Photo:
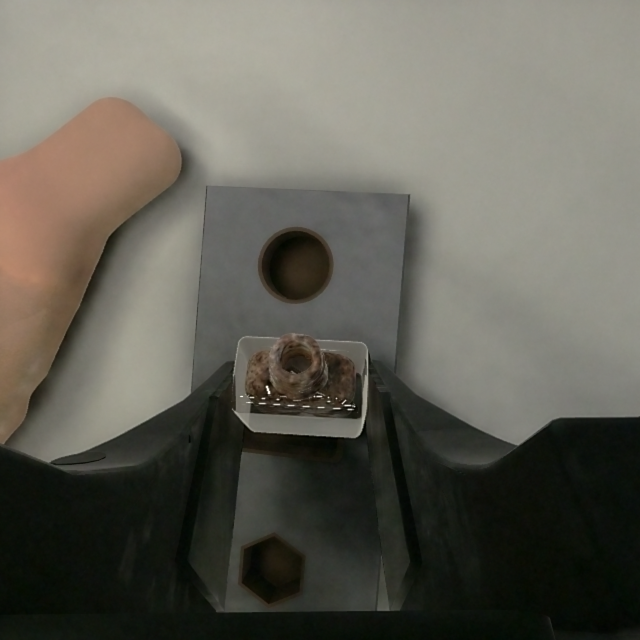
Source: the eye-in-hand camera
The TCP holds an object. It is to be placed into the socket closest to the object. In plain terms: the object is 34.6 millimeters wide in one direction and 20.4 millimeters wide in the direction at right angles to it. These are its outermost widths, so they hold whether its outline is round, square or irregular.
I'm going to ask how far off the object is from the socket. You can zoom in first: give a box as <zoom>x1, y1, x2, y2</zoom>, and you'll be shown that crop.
<zoom>140, 280, 460, 600</zoom>
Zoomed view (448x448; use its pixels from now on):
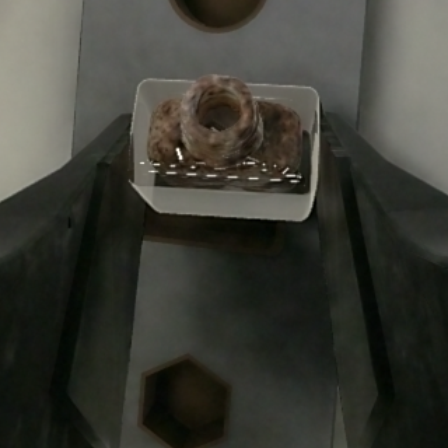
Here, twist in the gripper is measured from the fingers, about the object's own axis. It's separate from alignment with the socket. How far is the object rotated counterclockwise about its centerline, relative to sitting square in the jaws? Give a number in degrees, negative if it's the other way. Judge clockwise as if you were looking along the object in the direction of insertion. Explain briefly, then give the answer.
Across its leading end, its midline runs from (157, 167) to (310, 176)
Square in the fingers, that would run from (156, 174) to (310, 170)
So it's rolled about 5° clockwise
Final answer: -5
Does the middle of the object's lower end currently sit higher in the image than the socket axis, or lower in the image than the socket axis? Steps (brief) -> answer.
Leading end at (233, 172), socket at (200, 193)
Gap along the axis ≈ 8.3 mm
Pushed straight in, it lands at (239, 166)
Its miss has a component of 28.1 px up in the image
Scale that way ≈ 4.26 px/mm
Offset = 28.1 / 4.26 = 6.6 mm
Final answer: Higher
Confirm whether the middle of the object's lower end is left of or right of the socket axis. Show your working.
Leading end at (233, 172), socket at (200, 193)
Gap along the axis ≈ 8.3 mm
Pushed straight in, it lands at (239, 166)
Its miss has a component of 38.7 px right
Scale that way ≈ 4.19 px/mm
Offset = 38.7 / 4.19 = 9.2 mm
Final answer: Right
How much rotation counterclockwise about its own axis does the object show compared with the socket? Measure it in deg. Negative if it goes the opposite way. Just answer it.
3
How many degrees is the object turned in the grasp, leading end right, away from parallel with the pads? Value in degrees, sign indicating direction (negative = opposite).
1
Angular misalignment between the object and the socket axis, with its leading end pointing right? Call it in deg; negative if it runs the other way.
-6
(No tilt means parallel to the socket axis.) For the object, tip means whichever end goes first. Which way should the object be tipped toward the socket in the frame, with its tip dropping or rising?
rising
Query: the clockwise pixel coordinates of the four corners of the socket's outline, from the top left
(128, 137), (282, 153), (274, 250), (121, 232)
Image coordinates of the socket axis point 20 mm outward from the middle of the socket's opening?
(180, 212)
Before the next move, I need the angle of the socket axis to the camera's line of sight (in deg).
17
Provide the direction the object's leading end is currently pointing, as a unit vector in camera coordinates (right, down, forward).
[0.03, 0.38, 0.92]
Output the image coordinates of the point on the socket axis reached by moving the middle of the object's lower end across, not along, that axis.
(192, 200)
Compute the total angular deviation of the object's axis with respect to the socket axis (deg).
23
